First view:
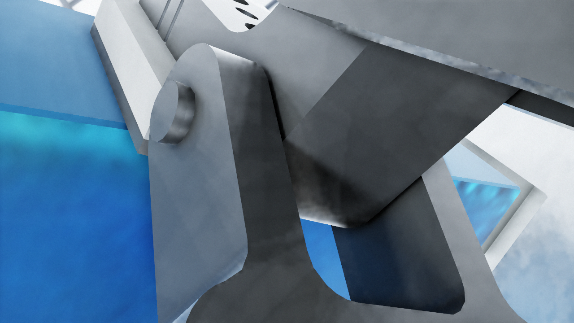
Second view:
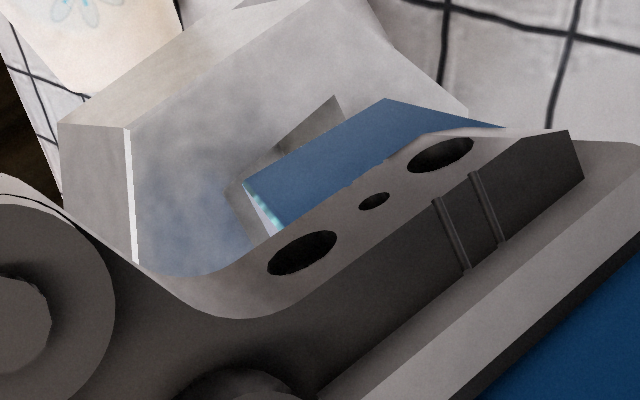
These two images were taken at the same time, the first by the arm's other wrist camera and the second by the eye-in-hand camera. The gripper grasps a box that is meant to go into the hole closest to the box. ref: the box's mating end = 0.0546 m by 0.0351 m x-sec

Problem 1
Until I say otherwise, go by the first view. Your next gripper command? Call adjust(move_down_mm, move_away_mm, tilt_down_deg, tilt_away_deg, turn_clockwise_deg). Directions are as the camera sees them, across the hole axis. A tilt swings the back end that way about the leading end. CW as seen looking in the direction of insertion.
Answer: adjust(0.0, -0.2, -13, 19, -3)
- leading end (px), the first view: (403, 237)
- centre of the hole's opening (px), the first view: (435, 251)
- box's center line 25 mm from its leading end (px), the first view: (340, 237)
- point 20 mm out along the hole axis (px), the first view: (377, 226)
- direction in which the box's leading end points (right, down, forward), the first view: [0.69, 0.09, 0.72]
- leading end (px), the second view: (362, 243)
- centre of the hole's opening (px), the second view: (331, 236)
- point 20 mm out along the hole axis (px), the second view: (389, 250)
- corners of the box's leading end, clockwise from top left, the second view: (237, 176), (381, 98), (471, 301), (345, 376)
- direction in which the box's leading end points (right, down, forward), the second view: [-0.26, -0.23, 0.94]
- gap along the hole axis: 1.10 cm
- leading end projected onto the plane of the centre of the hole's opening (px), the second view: (331, 235)
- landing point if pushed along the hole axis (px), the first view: (434, 251)
